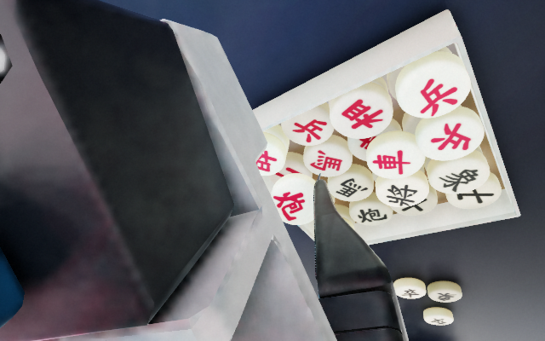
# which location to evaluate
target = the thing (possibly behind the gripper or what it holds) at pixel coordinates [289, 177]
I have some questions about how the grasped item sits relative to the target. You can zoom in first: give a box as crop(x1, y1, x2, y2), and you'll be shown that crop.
crop(240, 110, 380, 250)
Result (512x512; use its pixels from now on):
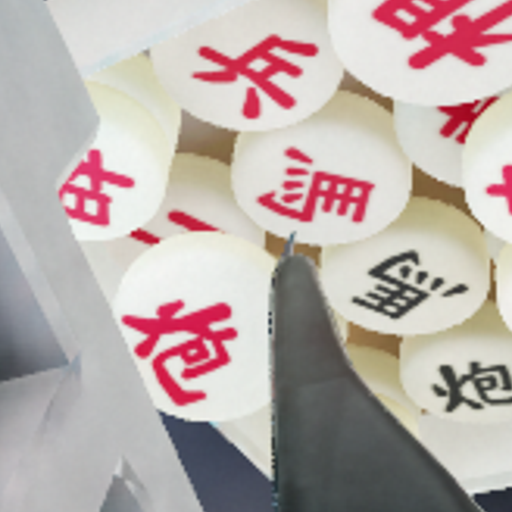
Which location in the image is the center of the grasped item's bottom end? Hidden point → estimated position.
(208, 313)
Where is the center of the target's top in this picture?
(179, 247)
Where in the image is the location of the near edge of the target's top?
(187, 192)
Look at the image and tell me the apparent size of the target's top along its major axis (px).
162
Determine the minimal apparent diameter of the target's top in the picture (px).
104
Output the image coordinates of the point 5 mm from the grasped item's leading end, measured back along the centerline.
(205, 328)
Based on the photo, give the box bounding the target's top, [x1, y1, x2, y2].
[100, 191, 261, 297]
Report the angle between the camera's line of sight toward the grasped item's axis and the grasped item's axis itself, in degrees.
25
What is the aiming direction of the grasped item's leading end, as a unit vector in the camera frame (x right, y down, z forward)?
[0.17, -0.35, 0.92]
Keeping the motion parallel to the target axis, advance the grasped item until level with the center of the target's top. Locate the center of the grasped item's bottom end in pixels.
(222, 213)
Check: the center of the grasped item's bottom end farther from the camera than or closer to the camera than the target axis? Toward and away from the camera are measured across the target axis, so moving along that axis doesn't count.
Closer
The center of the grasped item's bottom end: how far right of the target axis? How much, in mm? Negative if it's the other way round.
5.9
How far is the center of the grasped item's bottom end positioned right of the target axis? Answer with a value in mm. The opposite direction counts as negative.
5.9
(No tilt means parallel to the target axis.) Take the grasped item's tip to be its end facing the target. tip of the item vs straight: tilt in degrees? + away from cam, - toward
+27°
